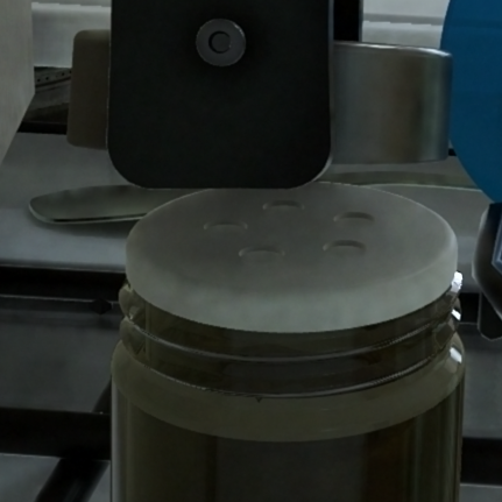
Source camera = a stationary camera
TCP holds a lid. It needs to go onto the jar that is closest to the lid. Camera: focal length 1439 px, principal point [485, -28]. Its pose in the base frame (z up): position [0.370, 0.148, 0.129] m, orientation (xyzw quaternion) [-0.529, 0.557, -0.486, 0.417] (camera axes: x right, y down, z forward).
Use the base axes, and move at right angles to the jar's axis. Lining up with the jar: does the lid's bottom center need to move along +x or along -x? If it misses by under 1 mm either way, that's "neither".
neither

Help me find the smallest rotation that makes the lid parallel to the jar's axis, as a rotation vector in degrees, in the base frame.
[-2, -15, 0]

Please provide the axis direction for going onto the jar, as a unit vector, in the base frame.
[0.00, 0.00, -1.00]

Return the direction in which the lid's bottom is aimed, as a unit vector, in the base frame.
[-0.25, 0.03, -0.97]

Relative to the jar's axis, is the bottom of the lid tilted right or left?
Left

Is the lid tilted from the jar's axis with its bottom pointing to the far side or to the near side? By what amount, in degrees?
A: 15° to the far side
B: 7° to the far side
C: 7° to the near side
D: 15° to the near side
D

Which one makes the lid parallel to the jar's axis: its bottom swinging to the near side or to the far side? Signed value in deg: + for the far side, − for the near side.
+15
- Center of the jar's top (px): [294, 230]
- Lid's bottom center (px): [260, 151]
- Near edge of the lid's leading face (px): [259, 162]
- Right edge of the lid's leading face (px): [446, 159]
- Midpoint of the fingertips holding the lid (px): [255, 186]
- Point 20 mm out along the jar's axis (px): [299, 68]
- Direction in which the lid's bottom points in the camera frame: [-0.05, 1.00, -0.08]
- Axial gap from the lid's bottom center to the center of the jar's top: 9.7 mm
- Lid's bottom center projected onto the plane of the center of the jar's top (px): [259, 228]
